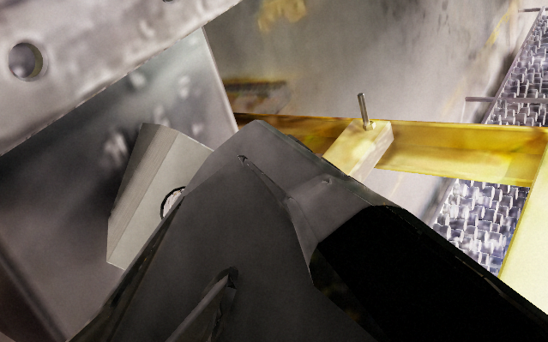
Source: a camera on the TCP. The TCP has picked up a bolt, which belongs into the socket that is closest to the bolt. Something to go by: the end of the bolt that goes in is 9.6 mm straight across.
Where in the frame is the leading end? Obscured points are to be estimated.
(184, 212)
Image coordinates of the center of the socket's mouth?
(185, 211)
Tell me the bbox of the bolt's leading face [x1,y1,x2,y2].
[162, 188, 206, 235]
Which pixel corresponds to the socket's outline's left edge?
(159, 212)
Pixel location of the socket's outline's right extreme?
(210, 209)
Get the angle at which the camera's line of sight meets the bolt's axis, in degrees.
16
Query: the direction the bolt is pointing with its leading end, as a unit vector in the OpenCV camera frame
[-0.40, 0.10, 0.91]
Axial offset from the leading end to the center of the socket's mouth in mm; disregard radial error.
Hard to tell from nearly end-on: roughly 0 to 8 mm. A side view would settle it.
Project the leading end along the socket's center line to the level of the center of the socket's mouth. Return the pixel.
(183, 209)
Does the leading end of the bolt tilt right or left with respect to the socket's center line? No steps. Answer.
Left
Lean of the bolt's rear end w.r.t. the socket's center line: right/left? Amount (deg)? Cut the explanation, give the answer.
9 degrees right
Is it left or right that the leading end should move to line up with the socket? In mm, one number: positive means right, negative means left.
0.4
